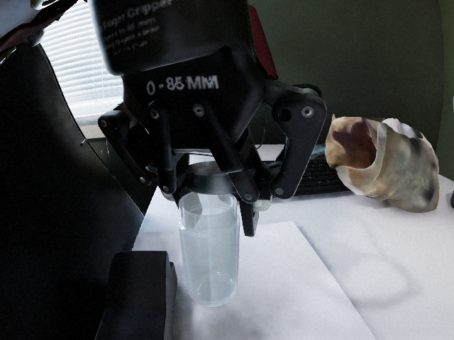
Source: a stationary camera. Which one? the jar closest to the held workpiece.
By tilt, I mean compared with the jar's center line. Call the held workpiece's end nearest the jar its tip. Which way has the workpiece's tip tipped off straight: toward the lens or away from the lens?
Toward the lens, by 8°.
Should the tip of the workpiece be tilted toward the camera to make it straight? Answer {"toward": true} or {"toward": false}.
{"toward": false}
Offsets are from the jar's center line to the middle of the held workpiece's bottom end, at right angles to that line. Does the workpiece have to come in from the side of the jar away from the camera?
Yes
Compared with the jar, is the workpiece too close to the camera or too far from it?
Too far
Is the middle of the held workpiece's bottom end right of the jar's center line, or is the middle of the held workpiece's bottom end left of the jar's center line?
right
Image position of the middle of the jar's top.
(207, 201)
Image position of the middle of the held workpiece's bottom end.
(217, 184)
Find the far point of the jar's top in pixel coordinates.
(207, 189)
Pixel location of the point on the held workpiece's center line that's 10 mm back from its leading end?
(216, 171)
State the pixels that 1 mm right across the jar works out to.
1.5
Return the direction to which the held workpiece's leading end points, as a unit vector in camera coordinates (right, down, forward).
[0.02, 0.98, 0.22]
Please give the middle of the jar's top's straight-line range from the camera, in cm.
14.6 cm
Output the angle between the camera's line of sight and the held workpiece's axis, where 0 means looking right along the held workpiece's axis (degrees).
74°
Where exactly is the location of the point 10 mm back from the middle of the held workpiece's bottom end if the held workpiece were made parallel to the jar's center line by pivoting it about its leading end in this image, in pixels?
(217, 171)
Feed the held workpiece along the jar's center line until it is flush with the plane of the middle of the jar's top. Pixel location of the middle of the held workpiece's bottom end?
(217, 190)
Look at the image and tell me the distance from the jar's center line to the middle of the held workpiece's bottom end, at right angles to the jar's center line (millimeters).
17.5 mm
